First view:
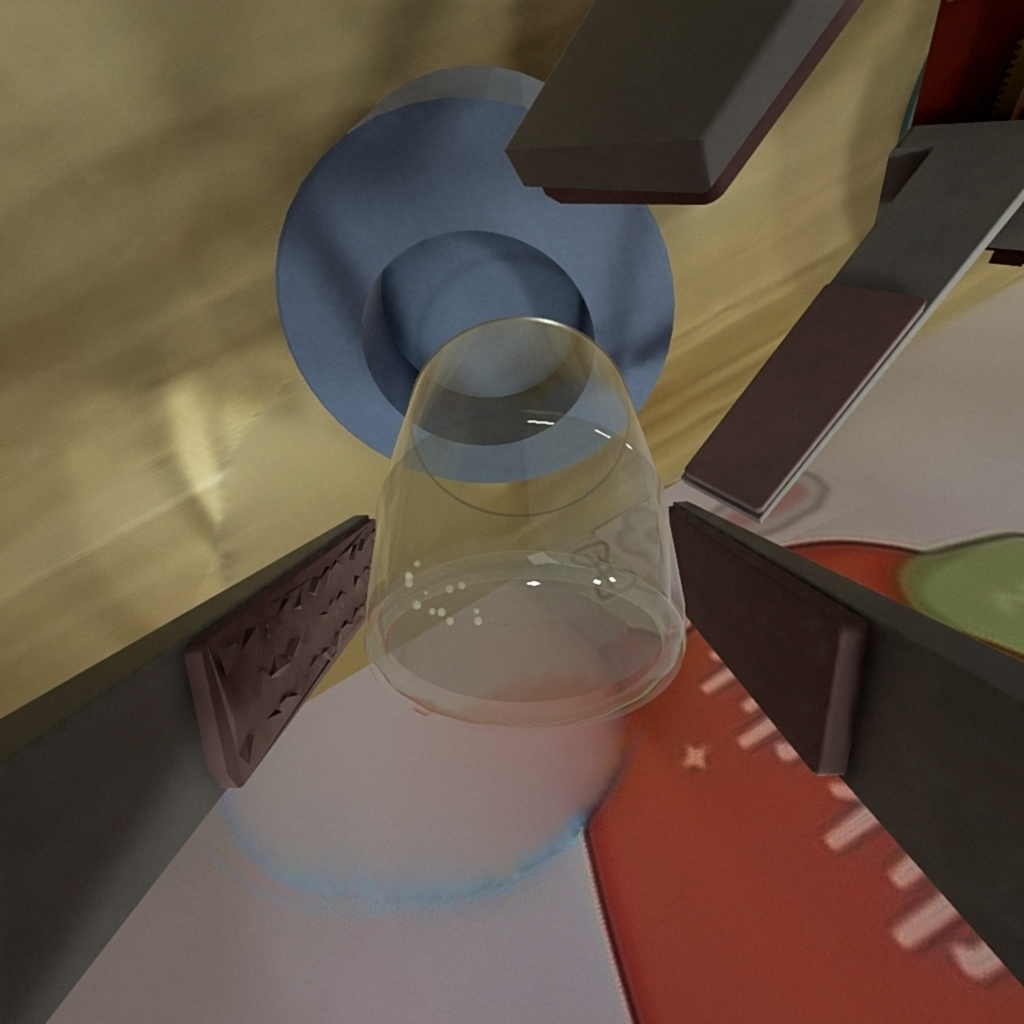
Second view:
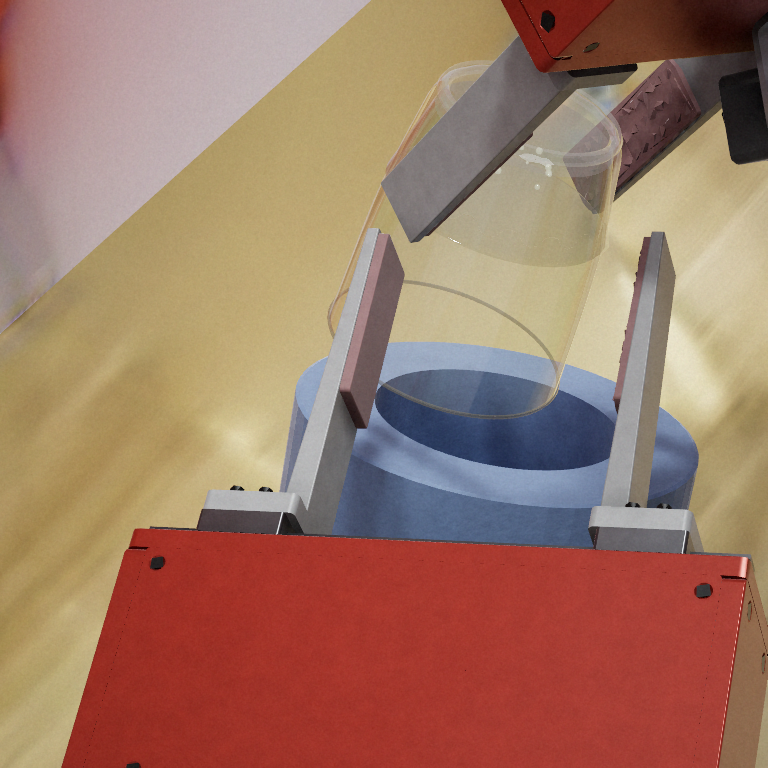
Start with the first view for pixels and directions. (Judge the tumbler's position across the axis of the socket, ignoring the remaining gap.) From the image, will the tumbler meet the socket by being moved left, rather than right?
Yes

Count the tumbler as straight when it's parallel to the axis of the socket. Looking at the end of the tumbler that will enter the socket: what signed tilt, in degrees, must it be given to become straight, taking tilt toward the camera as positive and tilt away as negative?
12.4°

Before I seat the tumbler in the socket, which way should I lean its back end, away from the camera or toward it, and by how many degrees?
Away from the camera, by 12.4 degrees.

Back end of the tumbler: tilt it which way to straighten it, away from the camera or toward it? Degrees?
Away from the camera, 12.4°

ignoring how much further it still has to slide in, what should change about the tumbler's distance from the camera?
make it closer
